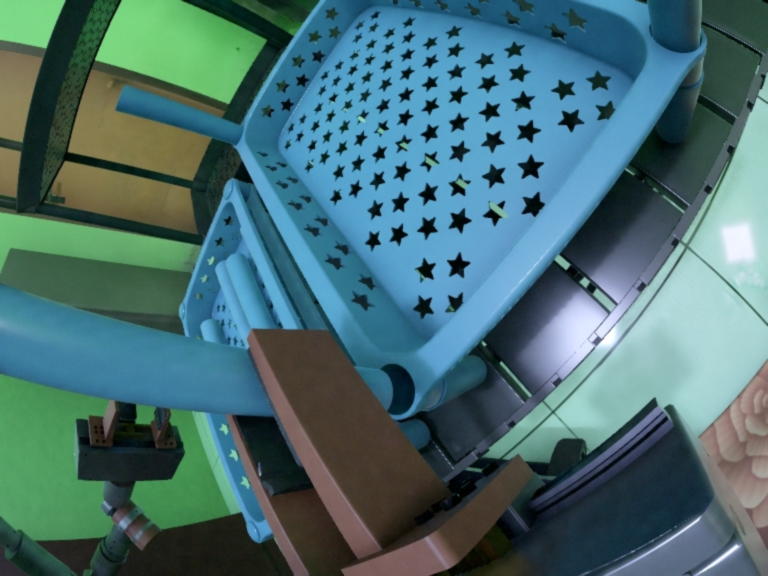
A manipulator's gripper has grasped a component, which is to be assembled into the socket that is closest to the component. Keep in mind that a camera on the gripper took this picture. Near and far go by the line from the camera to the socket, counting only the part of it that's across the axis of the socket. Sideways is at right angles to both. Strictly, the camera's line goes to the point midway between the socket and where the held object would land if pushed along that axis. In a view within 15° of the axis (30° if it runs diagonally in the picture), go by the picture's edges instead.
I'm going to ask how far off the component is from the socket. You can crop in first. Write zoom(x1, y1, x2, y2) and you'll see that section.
zoom(170, 240, 470, 540)
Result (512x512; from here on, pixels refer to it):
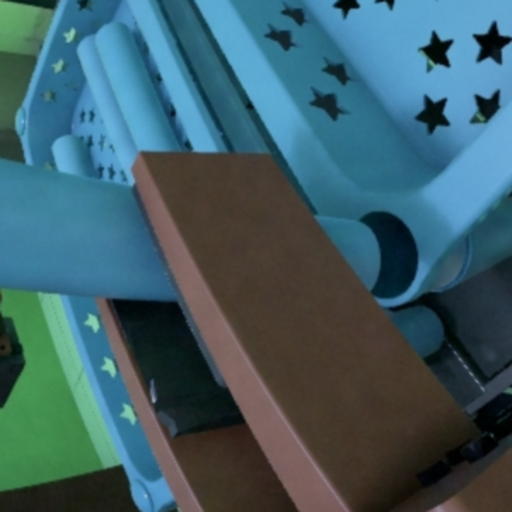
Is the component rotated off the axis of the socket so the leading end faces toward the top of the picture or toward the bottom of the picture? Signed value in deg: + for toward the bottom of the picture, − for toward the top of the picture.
10.6
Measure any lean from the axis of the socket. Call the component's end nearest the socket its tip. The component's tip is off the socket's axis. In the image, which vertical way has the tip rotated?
Down
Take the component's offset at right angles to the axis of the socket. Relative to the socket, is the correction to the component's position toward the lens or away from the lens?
Toward the lens
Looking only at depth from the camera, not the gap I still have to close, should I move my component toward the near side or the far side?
Toward the near side.
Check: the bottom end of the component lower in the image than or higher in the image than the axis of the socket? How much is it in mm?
lower, 0.1 mm
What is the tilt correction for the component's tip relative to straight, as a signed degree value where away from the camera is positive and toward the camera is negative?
+5.6°
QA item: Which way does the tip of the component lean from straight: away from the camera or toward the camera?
The tip leans 5.6° toward the camera.
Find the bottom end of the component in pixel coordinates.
(355, 261)
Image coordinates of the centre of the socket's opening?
(380, 255)
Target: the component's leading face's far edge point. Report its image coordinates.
(330, 266)
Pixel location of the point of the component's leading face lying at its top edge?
(353, 221)
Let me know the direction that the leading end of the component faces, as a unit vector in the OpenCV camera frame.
[0.74, 0.23, 0.63]
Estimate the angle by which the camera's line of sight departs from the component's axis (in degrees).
49.0°
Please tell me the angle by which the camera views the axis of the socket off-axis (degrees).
40.0°
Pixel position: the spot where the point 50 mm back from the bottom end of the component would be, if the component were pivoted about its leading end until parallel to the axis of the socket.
(145, 296)
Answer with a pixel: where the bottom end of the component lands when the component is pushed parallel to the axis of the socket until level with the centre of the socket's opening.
(366, 258)
